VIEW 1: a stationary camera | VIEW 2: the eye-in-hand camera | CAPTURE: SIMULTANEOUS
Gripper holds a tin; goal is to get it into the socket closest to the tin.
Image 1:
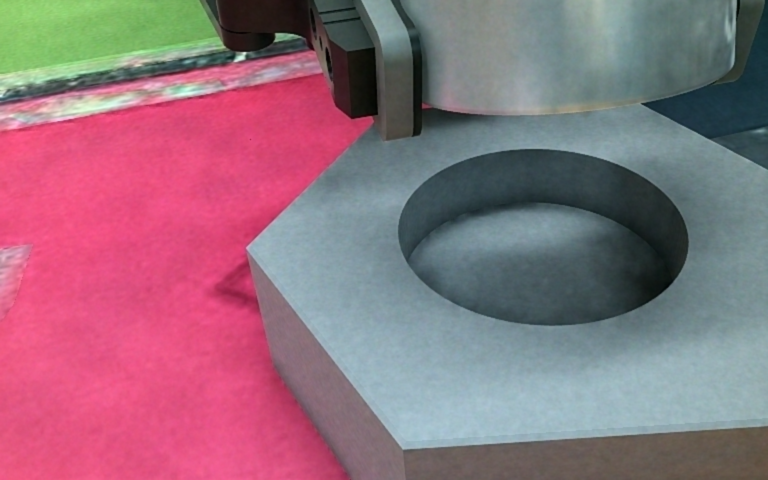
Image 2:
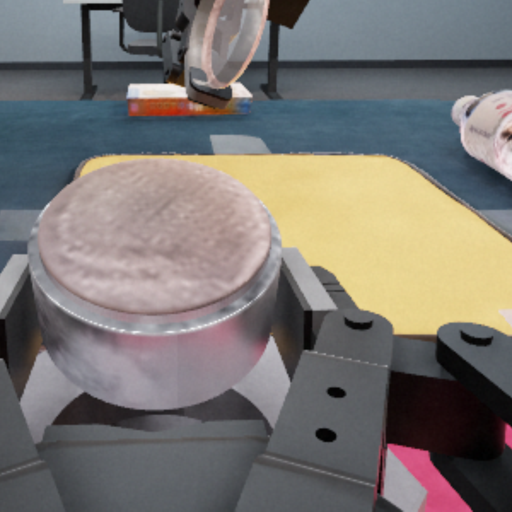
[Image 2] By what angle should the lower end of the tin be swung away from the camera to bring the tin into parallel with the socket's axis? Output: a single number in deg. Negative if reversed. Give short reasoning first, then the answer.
If it were straight, the tin would be seen about 59° from end-on
It's seen about 42° from end-on
Its top leans 59 - 42 = 17° towards the camera, so its lower end points away from the camera
Answer: -17
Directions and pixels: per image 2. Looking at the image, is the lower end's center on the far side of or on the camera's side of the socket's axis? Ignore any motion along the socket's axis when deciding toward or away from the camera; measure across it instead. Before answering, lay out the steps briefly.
Image 2: lower end at (156, 306), socket at (160, 447)
Image 1: lower end at (564, 75), socket at (539, 225)
Let g be the gap along the axis, d the offset away from image 2's camera, and s the offset to the right in image 2
s ≈ -0.8 mm
In image 2 it looks 31.8 mm out along the axis: 0.73 g + 0.69 d = 31.8
In image 1 it looks 28.4 mm out along the axis: 0.79 g - 0.55 d - 0.26 s = 28.4
Solving: g = 39.0 mm, d = 4.8 mm
Answer: far side
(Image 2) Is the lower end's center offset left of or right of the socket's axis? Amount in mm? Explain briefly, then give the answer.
Lower end at (156, 306), socket at (160, 447)
Gap along the axis ≈ 39.1 mm
Pushed straight in, it lands at (157, 433)
Its miss has a component of 2.9 px left
Scale that way ≈ 3.72 px/mm
Offset = 2.9 / 3.72 = 0.8 mm
Answer: left, 0.8 mm
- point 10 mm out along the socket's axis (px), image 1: (541, 188)
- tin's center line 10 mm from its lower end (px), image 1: (562, 20)
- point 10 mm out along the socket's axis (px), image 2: (160, 416)
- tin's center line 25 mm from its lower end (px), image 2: (154, 231)
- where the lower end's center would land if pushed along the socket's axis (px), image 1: (551, 237)
